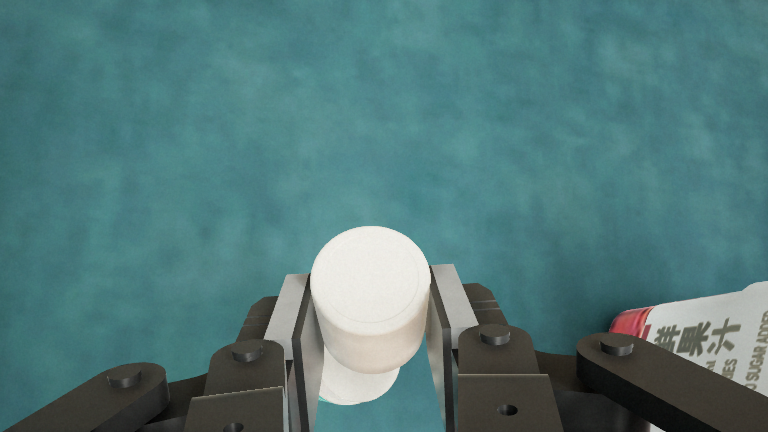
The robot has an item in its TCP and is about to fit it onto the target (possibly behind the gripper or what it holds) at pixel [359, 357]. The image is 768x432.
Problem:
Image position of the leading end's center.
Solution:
(372, 323)
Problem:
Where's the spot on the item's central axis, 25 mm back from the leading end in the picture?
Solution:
(370, 279)
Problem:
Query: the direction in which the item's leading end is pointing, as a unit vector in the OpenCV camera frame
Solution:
[0.01, 0.51, 0.86]
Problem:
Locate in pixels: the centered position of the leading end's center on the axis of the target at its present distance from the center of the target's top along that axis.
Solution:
(371, 356)
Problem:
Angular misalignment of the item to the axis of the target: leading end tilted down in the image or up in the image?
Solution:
down
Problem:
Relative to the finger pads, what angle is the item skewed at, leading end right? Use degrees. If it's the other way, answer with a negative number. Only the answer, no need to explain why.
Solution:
-1
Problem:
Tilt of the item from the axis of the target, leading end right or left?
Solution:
right
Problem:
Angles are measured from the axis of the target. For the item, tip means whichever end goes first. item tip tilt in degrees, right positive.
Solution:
15
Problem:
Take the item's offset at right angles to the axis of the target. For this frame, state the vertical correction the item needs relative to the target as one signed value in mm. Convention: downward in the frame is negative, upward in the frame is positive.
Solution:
-7.8 mm
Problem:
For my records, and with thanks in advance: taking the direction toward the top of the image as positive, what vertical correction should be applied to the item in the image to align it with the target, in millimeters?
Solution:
-7.8 mm
